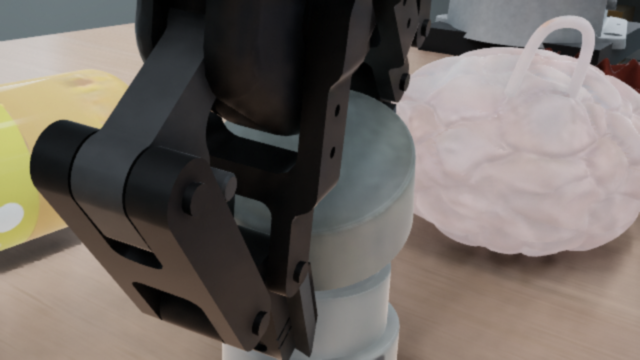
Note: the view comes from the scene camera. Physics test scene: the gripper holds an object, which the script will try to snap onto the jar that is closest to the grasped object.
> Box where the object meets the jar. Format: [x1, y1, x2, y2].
[180, 30, 490, 340]
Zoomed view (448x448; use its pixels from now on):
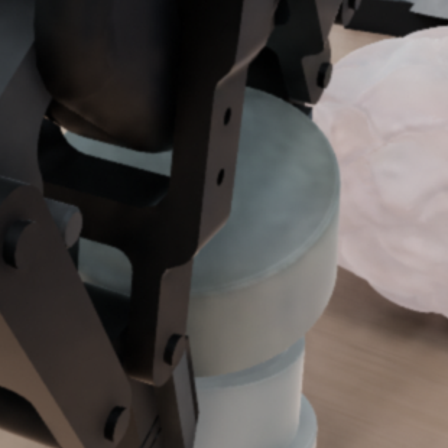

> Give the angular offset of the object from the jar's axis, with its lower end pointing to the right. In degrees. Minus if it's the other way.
5.4

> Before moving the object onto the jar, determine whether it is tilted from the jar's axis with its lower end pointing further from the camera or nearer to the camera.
Further

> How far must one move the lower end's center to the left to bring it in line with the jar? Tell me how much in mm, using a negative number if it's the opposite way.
0.3

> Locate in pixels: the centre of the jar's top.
(192, 331)

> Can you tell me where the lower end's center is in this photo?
(196, 262)

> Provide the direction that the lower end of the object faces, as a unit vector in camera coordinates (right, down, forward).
[0.06, 0.69, 0.72]

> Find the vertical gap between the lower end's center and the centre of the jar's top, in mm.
14.7

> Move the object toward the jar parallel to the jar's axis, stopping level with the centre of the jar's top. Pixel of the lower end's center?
(193, 331)

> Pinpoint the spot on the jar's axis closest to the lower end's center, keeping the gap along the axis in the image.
(195, 262)

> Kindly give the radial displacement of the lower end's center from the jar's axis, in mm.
0.3
